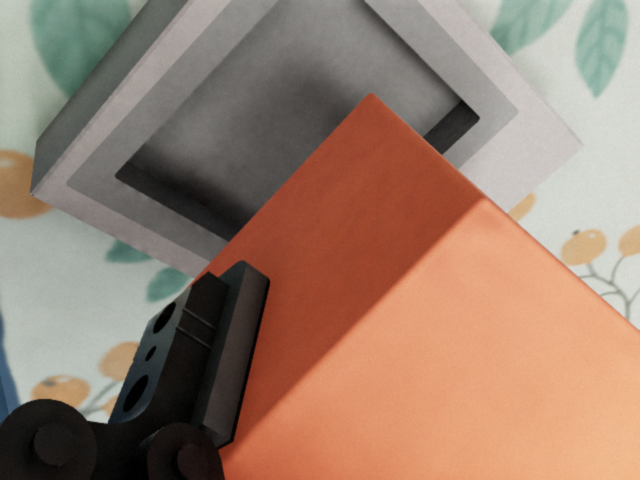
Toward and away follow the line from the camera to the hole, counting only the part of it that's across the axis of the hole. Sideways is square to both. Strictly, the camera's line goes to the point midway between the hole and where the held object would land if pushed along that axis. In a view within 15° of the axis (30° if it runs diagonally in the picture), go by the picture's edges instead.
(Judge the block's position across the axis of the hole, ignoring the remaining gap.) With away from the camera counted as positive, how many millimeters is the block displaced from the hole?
18.6 mm
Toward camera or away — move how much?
18.6 mm toward the camera.
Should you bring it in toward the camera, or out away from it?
In toward the camera
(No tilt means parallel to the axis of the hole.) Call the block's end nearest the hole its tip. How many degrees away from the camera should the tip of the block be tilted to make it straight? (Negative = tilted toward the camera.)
-15°
